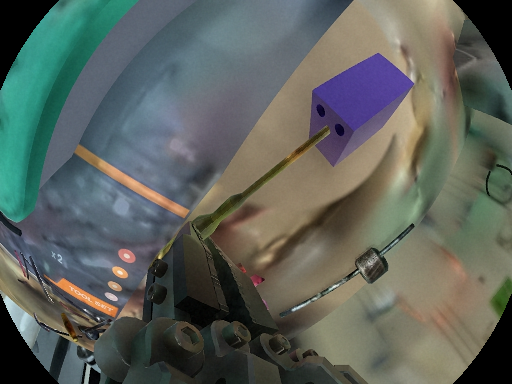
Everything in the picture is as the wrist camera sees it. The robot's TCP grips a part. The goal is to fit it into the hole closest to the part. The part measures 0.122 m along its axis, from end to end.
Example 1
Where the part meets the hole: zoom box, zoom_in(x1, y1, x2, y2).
zoom_in(270, 90, 370, 190)
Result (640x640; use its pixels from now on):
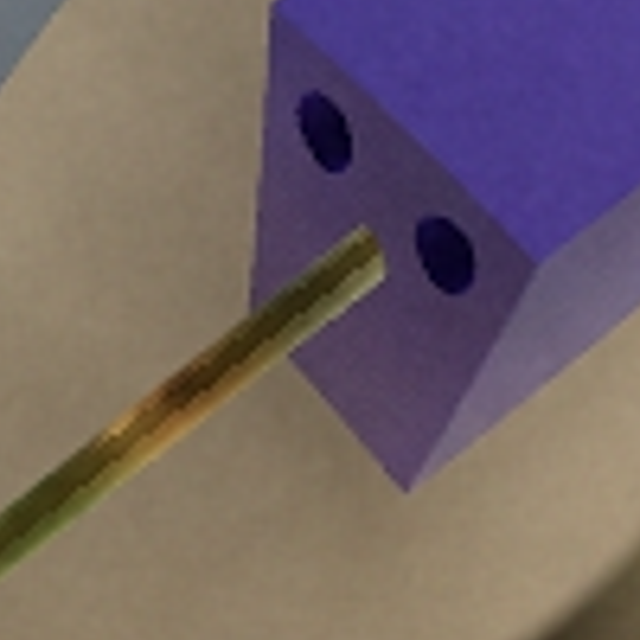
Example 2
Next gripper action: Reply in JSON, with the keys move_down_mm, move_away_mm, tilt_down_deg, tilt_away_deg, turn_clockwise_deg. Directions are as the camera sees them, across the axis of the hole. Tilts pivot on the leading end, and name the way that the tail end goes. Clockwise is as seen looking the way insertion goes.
{"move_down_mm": 3.0, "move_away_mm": -1.7, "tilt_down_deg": -1, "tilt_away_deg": -7, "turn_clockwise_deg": 0}
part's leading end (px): [373, 250]
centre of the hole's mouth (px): [444, 255]
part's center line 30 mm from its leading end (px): [22, 524]
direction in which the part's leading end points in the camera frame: [0.77, -0.60, -0.20]
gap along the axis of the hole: 3.3 mm
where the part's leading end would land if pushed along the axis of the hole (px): [408, 225]
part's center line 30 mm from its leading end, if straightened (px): [14, 515]
